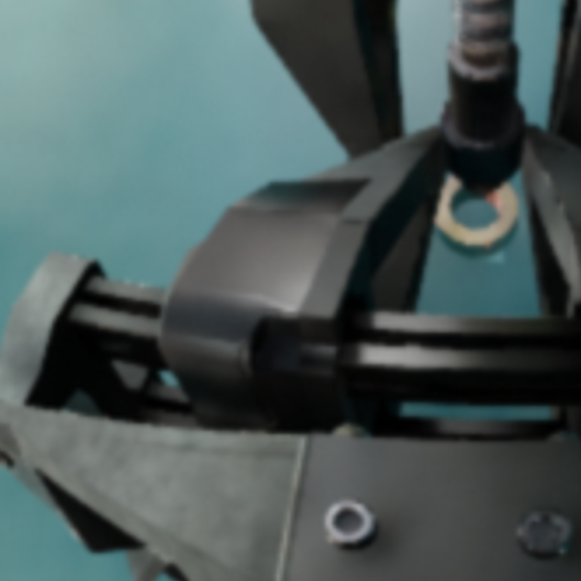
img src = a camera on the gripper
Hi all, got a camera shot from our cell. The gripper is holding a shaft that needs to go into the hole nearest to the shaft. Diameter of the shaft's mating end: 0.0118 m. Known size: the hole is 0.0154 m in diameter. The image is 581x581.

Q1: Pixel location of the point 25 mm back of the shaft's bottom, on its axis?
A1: (482, 121)
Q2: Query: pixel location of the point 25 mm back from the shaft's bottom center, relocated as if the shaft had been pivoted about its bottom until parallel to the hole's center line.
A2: (480, 124)
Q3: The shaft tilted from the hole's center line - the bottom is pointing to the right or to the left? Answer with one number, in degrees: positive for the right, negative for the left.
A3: -1.0
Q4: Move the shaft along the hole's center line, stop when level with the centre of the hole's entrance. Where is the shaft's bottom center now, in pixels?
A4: (483, 212)
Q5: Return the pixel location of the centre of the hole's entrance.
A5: (475, 206)
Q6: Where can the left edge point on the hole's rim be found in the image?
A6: (449, 207)
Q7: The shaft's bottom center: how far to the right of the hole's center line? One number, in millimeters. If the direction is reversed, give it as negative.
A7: 2.1
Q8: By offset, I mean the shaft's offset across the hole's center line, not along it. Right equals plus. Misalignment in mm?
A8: 2.1 mm
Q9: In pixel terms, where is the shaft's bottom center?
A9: (482, 178)
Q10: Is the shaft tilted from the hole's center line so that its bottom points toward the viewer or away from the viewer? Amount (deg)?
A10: Toward, 2.3 degrees
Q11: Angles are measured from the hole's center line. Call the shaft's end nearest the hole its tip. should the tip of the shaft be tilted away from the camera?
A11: yes
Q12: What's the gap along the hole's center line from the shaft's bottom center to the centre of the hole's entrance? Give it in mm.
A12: 20.5 mm
